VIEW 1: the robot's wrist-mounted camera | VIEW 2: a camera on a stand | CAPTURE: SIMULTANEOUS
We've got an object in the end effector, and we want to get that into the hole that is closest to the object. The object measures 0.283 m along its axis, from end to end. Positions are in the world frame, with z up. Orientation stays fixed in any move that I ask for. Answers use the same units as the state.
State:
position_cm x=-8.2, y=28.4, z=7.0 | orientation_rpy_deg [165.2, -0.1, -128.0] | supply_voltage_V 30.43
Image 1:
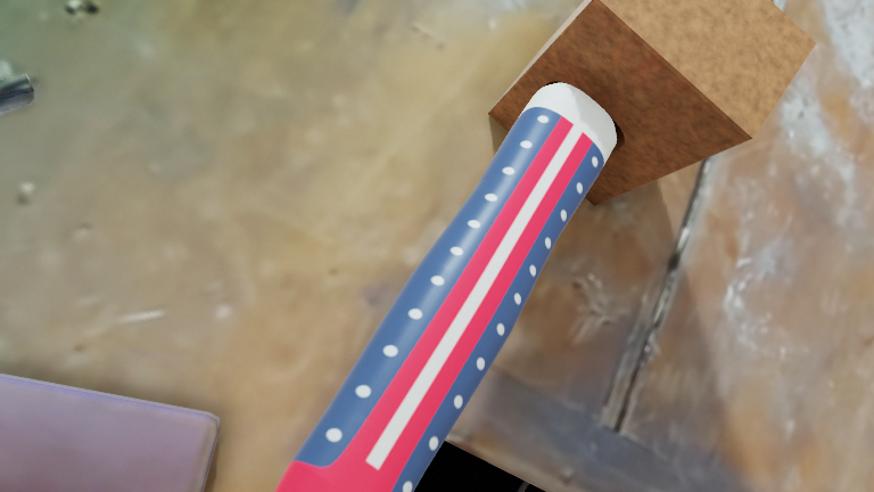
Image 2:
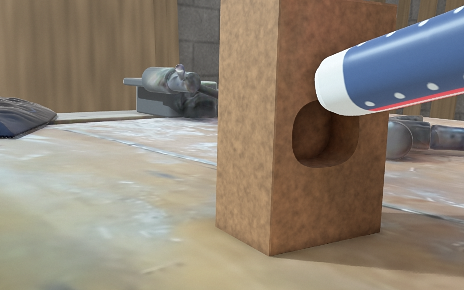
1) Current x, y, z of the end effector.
x=-8.2, y=28.4, z=7.0
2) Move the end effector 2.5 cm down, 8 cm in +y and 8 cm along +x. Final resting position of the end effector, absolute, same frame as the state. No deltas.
x=-0.2, y=36.4, z=4.5
